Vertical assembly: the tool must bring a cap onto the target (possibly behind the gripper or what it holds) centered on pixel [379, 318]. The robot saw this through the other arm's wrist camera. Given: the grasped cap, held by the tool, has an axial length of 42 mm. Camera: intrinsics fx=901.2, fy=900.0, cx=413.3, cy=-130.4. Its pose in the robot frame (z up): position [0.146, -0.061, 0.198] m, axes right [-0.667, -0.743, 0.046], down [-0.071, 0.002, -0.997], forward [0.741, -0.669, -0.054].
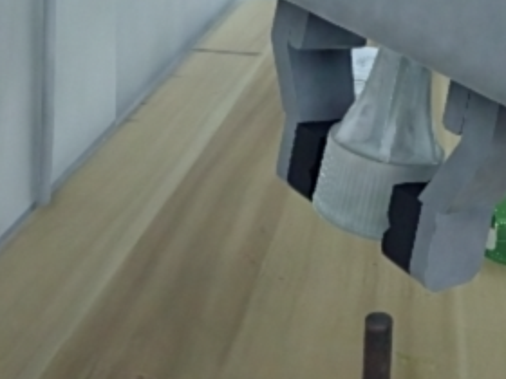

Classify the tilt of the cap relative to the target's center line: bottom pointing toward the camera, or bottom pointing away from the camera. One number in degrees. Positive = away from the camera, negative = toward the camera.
-1
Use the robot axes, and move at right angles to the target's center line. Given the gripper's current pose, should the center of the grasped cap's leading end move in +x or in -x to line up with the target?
+x
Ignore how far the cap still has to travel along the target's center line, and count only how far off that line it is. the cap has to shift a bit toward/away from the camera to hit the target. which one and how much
away, 3.9 mm
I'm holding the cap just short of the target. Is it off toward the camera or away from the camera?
It's off toward the camera.
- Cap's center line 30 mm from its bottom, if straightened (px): [378, 86]
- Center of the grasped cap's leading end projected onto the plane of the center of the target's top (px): [367, 327]
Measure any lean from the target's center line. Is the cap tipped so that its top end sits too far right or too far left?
right
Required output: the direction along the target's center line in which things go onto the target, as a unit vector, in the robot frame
[0.00, 0.00, -1.00]
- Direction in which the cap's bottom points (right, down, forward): [-0.20, 0.98, 0.03]
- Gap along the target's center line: 27.5 mm
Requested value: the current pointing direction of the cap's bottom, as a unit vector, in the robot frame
[0.09, 0.13, -0.99]
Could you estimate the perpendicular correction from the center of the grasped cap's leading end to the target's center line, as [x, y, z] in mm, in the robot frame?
[1.3, -4.5, 0.0]
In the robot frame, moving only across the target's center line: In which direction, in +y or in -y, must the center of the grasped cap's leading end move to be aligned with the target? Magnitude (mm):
-y, 4.5 mm
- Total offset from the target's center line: 4.7 mm
